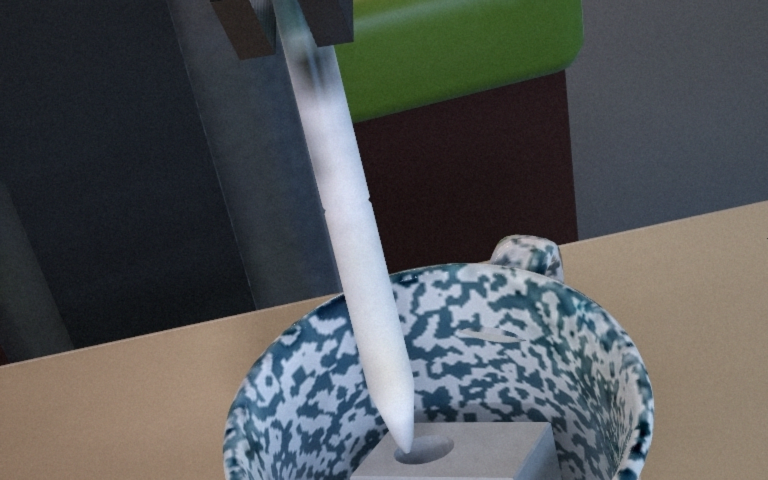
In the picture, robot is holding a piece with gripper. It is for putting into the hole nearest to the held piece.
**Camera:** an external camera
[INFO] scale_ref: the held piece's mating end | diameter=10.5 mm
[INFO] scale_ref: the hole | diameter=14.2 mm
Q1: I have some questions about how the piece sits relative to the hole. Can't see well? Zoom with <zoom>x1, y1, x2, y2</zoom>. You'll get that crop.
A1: <zoom>290, 220, 550, 480</zoom>
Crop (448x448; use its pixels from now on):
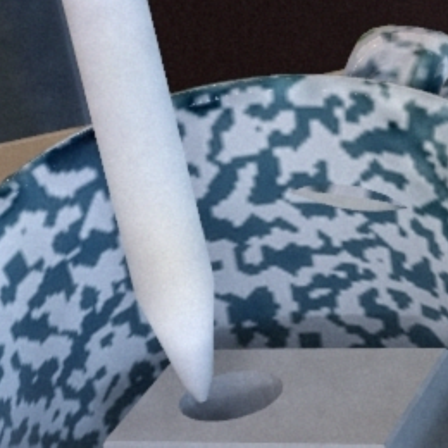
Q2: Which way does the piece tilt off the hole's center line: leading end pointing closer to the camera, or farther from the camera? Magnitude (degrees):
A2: closer, 4°
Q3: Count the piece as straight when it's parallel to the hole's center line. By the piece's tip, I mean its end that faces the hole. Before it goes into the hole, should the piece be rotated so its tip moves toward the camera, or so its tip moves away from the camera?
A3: It should be rotated so its tip moves away from the camera.
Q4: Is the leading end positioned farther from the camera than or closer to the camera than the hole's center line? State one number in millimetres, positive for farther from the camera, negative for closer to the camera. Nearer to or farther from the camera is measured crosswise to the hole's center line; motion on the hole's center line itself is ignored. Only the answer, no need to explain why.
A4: -1.7
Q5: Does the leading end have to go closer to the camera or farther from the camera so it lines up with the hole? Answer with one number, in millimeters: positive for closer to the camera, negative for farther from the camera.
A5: -1.7
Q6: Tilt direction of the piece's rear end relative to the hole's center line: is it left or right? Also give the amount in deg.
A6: left, 1°
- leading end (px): (202, 400)
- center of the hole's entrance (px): (230, 395)
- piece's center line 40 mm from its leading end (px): (133, 116)
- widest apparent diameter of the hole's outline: 107 px
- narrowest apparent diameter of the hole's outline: 46 px
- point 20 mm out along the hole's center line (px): (200, 259)
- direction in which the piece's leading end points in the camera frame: [0.23, 0.95, 0.21]
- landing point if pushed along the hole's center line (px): (203, 407)
